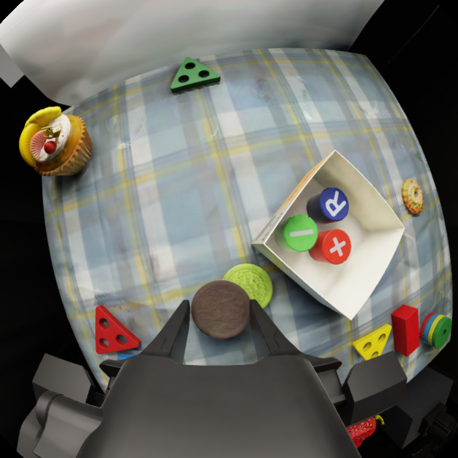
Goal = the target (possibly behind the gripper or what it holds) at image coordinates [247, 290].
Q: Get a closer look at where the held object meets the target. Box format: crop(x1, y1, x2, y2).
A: crop(110, 220, 290, 400)
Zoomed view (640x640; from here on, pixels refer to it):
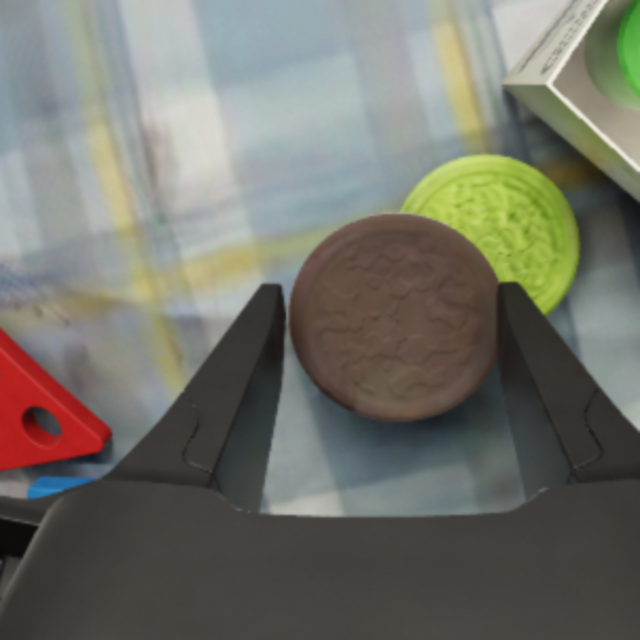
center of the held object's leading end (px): (397, 315)
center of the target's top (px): (488, 250)
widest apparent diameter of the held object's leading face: 210 px
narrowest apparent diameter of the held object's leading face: 200 px
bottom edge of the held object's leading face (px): (398, 414)
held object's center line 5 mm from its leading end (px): (397, 319)
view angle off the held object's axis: 10°
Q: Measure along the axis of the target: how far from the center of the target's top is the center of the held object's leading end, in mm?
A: Hard to tell when looking along the axis: roughly 15 to 34 mm. A look from the side would help.
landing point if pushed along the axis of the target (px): (396, 293)
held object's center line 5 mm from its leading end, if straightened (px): (397, 322)
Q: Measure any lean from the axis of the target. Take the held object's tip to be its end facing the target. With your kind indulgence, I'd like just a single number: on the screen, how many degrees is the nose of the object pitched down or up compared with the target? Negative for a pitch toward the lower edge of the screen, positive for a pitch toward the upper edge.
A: -8°
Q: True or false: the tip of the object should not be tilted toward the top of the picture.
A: False
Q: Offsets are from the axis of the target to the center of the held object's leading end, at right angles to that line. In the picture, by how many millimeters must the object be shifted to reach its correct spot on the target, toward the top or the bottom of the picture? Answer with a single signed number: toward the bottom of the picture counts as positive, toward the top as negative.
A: -10.2 mm
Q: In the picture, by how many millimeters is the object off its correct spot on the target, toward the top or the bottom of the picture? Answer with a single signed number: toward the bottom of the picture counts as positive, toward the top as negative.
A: +10.2 mm
